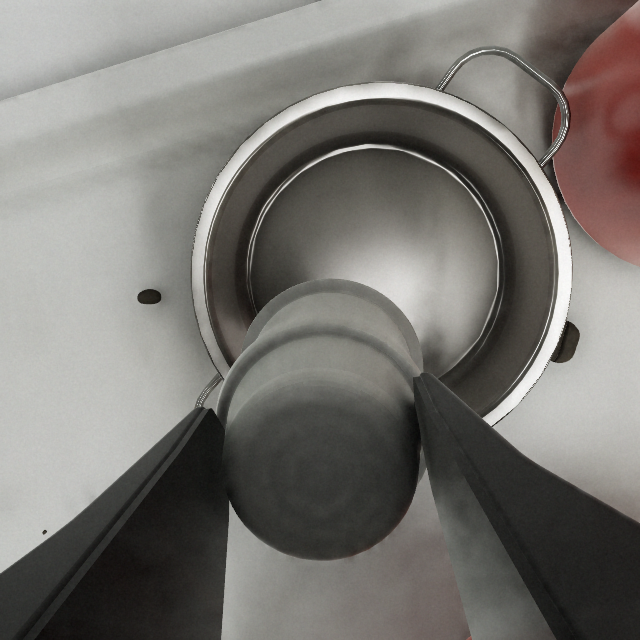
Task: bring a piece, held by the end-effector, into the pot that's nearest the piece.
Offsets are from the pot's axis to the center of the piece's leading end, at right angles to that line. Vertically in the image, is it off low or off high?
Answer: Low

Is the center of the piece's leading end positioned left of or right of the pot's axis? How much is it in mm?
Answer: left, 12.1 mm

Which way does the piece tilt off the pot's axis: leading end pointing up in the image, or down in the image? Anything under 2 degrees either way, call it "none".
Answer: up

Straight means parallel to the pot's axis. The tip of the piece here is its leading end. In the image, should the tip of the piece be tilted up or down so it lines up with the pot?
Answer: down

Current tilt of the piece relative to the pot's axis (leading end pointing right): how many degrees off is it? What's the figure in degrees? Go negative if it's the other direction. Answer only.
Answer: 0

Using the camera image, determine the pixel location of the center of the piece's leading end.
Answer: (331, 368)

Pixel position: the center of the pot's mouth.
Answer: (378, 277)

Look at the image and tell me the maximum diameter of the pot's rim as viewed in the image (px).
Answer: 353 px

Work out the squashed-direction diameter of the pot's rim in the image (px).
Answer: 347 px

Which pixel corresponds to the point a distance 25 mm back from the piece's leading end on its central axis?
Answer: (328, 394)

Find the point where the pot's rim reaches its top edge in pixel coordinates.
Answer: (380, 96)

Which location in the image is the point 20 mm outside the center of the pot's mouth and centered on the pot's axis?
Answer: (382, 280)

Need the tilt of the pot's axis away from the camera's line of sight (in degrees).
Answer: 3 degrees

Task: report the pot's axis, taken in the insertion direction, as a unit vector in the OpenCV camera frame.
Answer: [0.05, -0.09, 0.99]

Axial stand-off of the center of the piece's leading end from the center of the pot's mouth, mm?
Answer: Can't tell exactly when looking along the axis: roughly 1 to 18 mm. A side view would help.

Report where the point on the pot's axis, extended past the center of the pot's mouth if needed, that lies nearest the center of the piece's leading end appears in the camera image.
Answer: (379, 278)

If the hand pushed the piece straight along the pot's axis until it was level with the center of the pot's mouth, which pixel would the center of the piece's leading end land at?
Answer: (331, 366)
